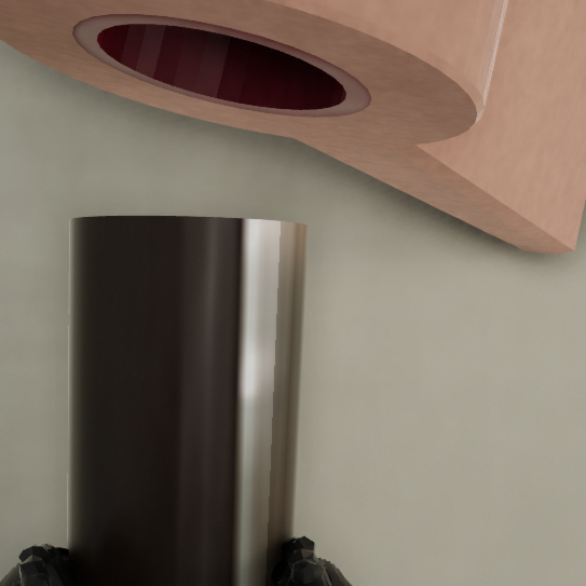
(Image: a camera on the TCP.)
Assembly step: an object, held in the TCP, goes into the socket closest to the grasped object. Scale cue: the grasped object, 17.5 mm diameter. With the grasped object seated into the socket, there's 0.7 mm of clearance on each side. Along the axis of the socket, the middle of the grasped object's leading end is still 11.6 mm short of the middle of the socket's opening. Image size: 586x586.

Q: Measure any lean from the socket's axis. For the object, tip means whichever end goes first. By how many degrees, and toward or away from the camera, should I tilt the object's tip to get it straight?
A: 4.1 degrees, away from the camera.

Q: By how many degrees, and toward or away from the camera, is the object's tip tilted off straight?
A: 4.1 degrees, toward the camera.

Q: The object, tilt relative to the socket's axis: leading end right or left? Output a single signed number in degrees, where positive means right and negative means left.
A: -11.9

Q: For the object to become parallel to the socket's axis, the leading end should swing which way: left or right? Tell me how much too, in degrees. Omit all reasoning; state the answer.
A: 11.9° right

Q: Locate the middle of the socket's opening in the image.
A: (221, 69)

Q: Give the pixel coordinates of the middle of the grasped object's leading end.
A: (188, 223)

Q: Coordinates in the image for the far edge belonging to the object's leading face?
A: (185, 229)

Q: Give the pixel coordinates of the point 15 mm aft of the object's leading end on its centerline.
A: (183, 428)

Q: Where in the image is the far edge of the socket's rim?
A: (214, 98)

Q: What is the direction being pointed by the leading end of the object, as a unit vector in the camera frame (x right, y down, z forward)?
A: [0.03, -1.00, 0.02]

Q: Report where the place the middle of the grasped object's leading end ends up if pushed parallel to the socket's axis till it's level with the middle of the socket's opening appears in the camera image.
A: (225, 72)

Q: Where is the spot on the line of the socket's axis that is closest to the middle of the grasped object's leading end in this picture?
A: (184, 221)
